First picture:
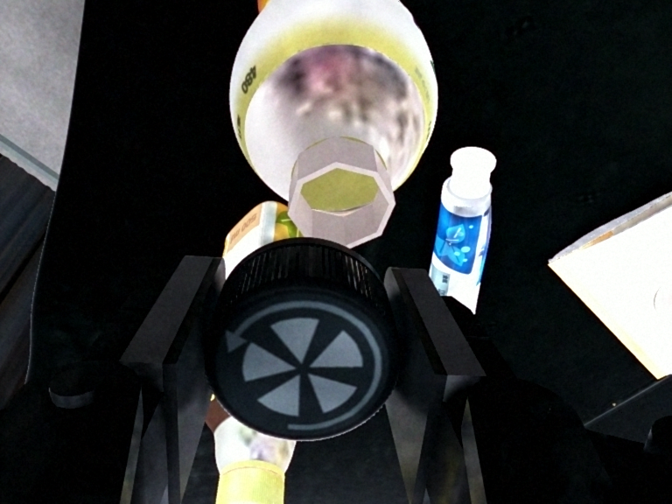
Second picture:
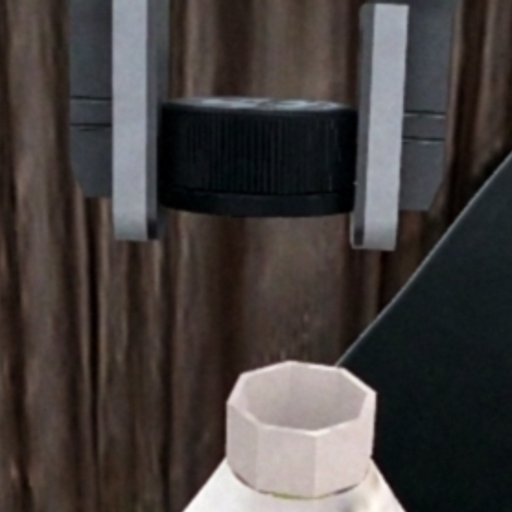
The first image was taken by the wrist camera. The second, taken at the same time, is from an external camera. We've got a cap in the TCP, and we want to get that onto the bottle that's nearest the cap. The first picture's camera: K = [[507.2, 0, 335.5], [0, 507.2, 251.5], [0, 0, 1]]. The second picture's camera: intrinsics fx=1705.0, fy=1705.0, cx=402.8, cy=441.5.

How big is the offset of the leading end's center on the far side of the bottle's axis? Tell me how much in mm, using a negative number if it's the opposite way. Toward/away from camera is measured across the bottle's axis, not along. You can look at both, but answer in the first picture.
-1
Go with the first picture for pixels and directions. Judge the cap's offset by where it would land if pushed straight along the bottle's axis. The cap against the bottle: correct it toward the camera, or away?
away
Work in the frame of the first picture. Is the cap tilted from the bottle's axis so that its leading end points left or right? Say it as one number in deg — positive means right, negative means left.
-1
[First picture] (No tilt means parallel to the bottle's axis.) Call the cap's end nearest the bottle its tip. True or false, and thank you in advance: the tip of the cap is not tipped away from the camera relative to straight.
False
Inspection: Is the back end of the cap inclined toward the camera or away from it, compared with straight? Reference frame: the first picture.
The back end is inclined 16° toward the camera.
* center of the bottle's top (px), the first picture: [341, 209]
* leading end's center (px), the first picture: [304, 315]
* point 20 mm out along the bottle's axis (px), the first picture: [344, 264]
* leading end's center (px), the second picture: [258, 204]
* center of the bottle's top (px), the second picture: [302, 396]
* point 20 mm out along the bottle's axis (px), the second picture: [306, 292]
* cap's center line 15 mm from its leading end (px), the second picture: [260, 110]
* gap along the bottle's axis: 35 mm
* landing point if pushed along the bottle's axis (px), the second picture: [255, 394]
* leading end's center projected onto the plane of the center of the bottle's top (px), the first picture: [307, 206]
